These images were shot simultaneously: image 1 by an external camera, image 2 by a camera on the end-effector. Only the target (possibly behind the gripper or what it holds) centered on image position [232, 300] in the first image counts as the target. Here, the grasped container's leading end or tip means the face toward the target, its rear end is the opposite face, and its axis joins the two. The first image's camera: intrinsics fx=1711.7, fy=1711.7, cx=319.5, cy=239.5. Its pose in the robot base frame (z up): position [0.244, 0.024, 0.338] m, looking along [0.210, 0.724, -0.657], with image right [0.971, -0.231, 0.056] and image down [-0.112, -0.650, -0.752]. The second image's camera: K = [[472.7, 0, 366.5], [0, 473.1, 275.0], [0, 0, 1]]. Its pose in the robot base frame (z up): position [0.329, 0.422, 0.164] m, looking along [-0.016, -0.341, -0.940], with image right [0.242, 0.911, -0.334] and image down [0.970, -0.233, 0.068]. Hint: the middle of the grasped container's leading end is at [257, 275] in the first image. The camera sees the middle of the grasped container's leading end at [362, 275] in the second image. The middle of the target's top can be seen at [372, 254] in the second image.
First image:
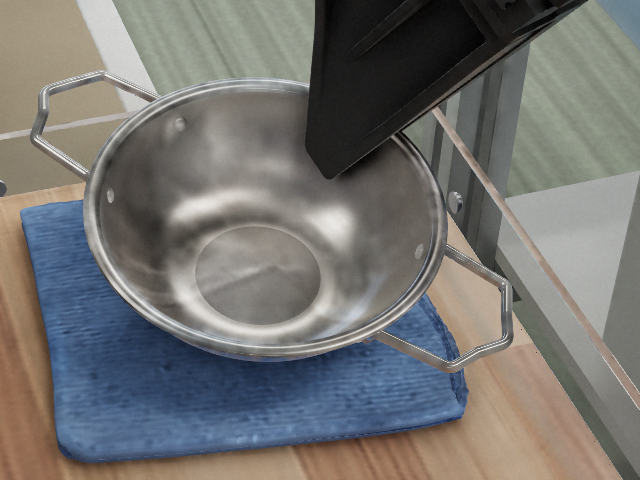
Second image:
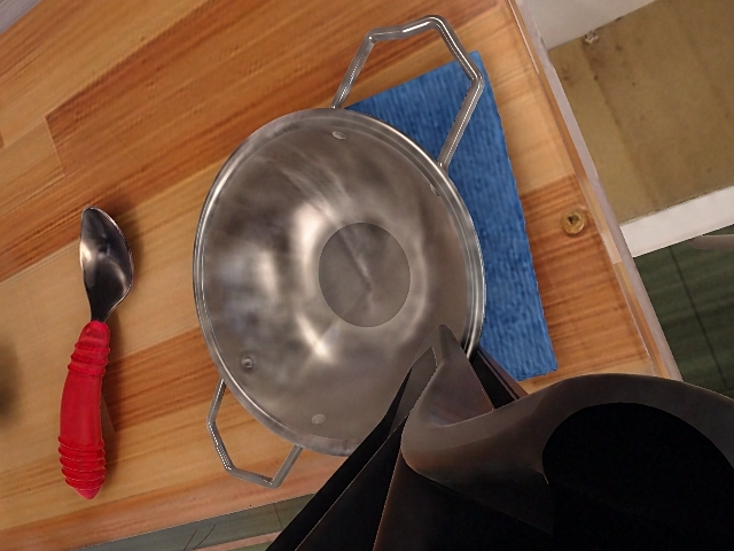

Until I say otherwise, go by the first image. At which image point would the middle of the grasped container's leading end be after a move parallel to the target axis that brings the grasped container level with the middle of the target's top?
[256, 302]

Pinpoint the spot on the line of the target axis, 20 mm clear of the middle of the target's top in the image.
[234, 247]

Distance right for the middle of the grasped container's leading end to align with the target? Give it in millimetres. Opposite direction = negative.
-7

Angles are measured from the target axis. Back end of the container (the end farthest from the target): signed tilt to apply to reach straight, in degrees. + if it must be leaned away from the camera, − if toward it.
9°

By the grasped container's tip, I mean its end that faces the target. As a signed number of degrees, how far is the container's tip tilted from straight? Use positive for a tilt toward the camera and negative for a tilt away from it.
-9°

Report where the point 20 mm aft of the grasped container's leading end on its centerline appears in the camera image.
[263, 229]

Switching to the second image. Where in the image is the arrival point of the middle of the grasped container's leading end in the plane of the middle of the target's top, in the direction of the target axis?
[372, 273]

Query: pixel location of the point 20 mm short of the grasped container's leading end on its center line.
[330, 282]

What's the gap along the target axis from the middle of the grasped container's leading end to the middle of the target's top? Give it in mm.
10 mm

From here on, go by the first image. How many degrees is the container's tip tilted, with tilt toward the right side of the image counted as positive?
-2°

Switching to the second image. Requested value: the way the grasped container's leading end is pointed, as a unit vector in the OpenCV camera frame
[0.48, -0.11, 0.87]

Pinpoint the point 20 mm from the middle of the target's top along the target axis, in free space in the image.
[352, 255]

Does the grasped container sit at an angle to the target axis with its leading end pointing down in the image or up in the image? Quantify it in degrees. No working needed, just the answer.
Up, 1°
